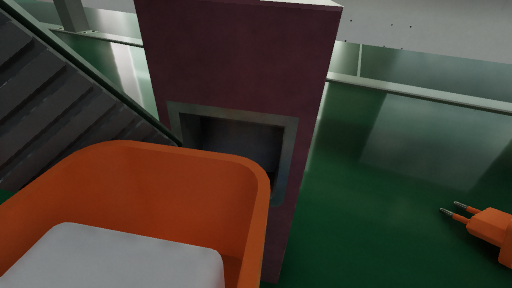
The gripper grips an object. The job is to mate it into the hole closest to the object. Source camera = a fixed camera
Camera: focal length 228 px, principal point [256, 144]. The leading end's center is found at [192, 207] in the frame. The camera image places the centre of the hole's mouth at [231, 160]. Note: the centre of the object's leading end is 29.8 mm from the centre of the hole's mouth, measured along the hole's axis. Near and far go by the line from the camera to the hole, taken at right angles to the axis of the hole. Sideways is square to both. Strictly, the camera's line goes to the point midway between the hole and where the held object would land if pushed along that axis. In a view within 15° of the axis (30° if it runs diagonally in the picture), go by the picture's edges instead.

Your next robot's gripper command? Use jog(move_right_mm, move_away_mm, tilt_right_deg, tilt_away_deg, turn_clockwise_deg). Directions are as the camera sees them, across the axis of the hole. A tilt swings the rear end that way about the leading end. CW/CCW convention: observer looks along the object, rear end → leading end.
jog(4.4, 10.0, 0, 0, 1)
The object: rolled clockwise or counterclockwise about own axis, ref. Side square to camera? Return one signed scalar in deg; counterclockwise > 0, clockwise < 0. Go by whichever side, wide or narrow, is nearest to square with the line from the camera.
23
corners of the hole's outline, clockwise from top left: [178, 112], [285, 126], [274, 200], [190, 186]
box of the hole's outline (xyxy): [178, 112, 285, 200]
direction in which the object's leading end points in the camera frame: [0.16, -0.57, 0.81]
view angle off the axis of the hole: 42°
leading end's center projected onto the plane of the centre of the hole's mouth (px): [228, 134]
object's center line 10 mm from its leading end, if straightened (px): [170, 250]
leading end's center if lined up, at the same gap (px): [200, 237]
